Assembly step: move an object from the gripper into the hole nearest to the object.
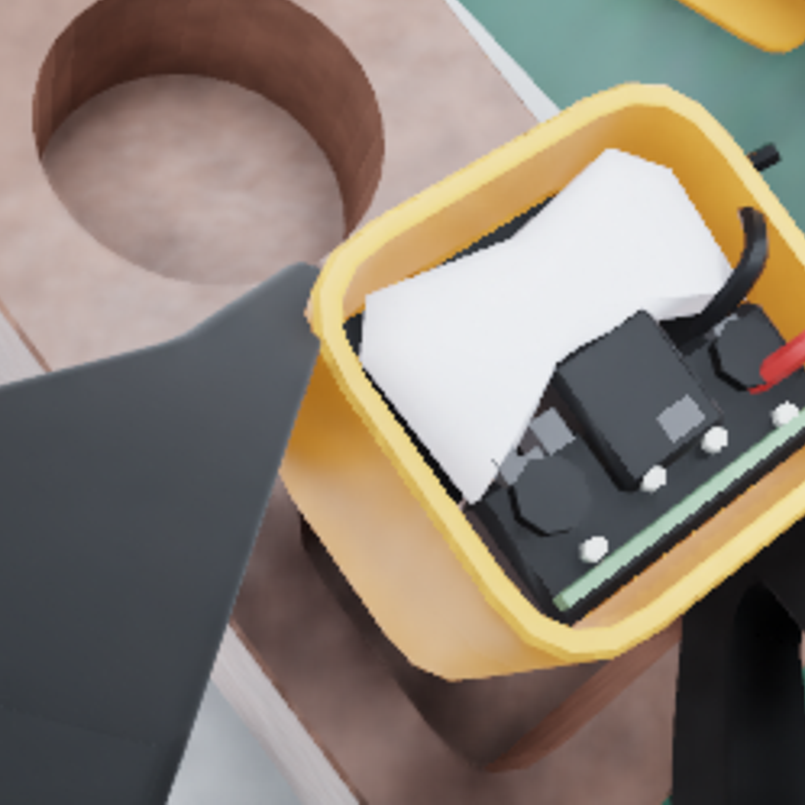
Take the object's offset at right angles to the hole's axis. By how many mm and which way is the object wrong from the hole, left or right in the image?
9.8 mm left
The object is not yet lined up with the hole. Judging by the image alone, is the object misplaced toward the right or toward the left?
Toward the left
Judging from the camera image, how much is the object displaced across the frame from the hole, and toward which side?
9.8 mm toward the left
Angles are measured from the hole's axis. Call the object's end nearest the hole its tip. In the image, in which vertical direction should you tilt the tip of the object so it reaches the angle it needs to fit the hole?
Down
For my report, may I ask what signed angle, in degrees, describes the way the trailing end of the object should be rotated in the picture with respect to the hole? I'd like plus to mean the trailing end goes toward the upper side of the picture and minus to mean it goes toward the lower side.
+2°
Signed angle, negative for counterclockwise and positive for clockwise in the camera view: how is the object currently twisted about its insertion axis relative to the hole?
2°
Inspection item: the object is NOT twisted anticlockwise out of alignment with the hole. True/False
True
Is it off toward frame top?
Yes
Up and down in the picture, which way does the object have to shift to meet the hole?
Down
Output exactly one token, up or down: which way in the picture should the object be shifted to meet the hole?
down
